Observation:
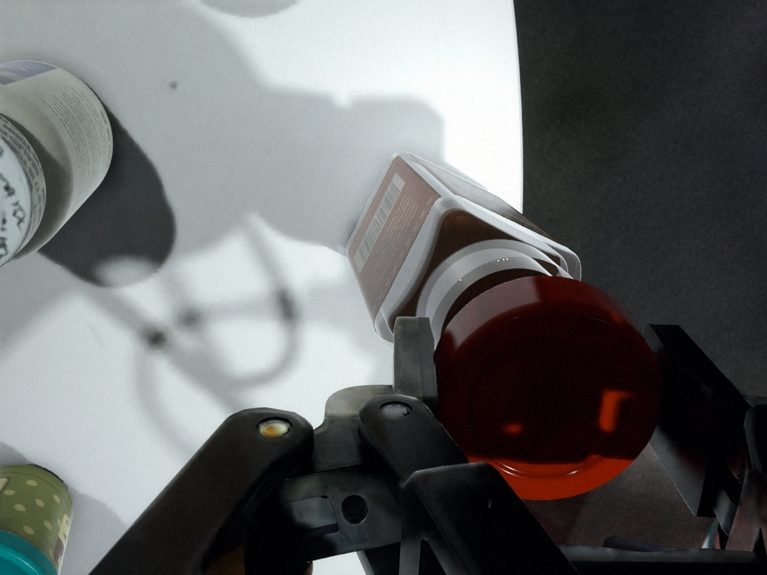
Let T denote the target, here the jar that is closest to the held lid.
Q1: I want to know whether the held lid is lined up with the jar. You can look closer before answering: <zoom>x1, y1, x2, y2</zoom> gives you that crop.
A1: <zoom>330, 110, 700, 480</zoom>
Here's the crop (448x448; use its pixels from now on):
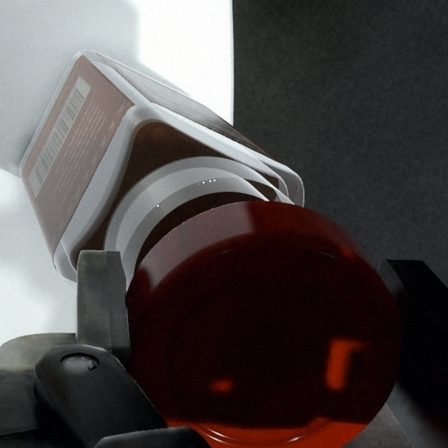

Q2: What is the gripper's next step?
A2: Tilt the held lid's tail end 8 degrees to the right and 4 degrees toward the top of the picture, pivoting on its leading end. Move the held lid 0.7 mm to the left and 1.7 mm toward the top of the picture. Then push it straight on.

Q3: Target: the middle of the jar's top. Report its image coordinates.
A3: [219, 277]

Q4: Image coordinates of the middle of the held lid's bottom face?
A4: [250, 320]

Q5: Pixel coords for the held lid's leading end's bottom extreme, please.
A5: [241, 430]

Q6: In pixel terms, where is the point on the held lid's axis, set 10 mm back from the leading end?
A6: [261, 349]

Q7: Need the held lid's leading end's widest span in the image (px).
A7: 262

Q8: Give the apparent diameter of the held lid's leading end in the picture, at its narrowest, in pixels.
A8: 226

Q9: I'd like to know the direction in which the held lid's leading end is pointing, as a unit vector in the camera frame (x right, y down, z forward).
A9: [-0.01, -0.38, 0.93]

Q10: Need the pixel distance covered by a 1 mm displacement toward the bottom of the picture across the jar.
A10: 5.0

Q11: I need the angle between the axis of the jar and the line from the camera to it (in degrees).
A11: 28

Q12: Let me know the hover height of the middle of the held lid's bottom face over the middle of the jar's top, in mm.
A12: 15.7

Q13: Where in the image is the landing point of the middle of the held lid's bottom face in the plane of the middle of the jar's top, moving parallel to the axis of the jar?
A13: [223, 285]
